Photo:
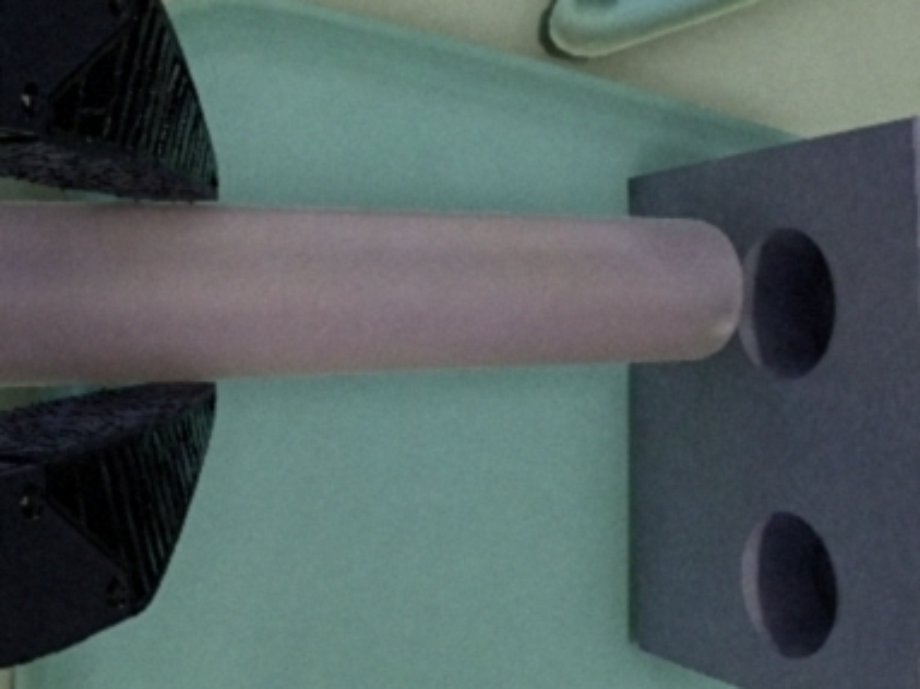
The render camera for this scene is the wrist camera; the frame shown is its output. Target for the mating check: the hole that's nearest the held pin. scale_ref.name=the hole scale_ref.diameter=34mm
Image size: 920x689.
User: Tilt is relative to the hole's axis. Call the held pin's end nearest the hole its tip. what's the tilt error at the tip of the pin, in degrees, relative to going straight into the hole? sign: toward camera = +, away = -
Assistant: -4.0°

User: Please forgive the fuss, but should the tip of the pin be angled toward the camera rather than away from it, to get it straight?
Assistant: Yes

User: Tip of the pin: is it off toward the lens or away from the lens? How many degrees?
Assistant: Away from the lens, 4.0°

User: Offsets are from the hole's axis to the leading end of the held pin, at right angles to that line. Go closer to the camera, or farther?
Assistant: Closer.

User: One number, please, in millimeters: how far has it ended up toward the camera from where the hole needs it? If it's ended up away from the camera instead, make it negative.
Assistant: -11.0 mm

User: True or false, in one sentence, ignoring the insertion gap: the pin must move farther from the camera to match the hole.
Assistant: False, it must not move farther from the camera.

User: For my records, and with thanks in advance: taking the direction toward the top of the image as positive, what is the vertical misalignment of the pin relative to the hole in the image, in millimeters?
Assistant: +3.4 mm

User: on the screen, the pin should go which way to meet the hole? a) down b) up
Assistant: a

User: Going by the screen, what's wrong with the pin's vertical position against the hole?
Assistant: It's high
